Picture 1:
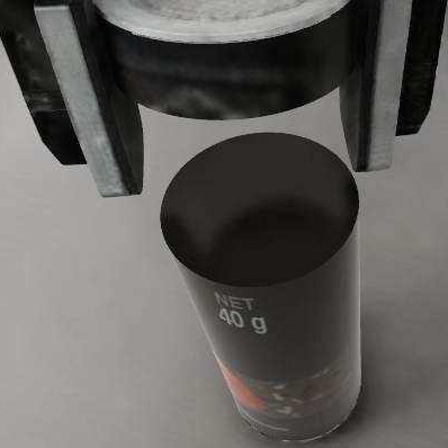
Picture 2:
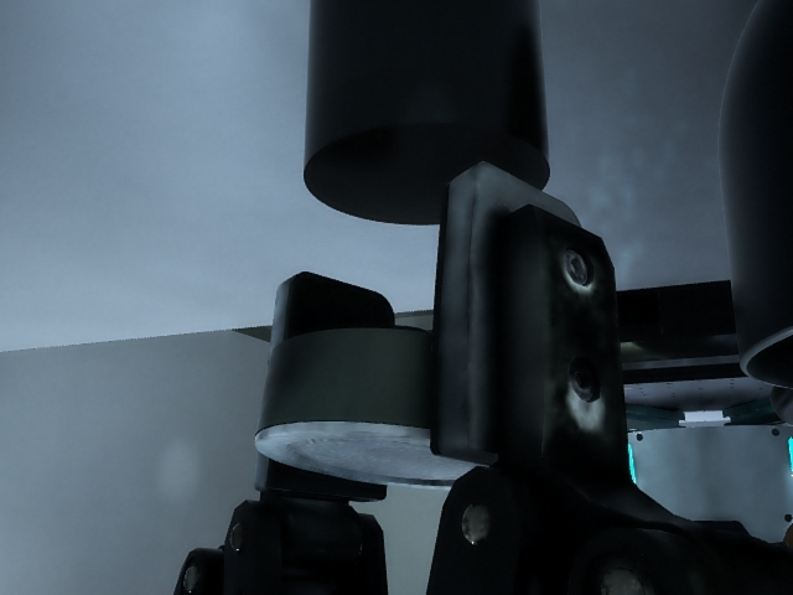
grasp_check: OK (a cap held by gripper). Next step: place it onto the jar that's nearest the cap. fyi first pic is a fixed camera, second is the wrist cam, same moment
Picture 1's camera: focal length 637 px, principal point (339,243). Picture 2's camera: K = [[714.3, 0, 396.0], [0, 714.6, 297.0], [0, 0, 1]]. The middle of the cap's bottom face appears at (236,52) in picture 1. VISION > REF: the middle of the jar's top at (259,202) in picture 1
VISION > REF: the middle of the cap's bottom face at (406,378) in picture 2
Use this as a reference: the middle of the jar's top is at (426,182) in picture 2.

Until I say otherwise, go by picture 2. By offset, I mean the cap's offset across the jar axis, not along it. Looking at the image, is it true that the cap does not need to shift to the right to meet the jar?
No

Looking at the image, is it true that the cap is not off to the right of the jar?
Yes

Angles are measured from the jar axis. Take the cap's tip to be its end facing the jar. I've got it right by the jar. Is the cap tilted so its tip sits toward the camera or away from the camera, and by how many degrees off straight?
Tip away from the camera, 8.6°

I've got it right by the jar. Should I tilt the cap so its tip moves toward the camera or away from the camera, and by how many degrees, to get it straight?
Tip toward the camera, 8.6°

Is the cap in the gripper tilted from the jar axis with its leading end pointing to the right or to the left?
Right

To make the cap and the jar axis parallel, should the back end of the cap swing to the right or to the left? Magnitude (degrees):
5.9° right

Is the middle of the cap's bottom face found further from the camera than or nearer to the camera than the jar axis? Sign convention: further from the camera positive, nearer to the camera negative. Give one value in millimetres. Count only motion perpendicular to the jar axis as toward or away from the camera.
-4.0

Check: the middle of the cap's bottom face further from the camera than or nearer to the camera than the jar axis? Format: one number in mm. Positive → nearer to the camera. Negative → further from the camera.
4.0
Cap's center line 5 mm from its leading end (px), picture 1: (233,23)
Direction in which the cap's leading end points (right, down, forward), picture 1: [0.01, 0.72, 0.70]
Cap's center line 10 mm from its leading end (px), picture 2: (398,445)
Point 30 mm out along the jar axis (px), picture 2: (427,362)
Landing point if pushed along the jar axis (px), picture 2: (405,172)
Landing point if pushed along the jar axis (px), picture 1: (262,183)

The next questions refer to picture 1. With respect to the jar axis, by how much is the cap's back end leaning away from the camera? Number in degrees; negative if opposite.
9.8

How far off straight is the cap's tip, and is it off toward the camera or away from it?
9.8°, toward the camera
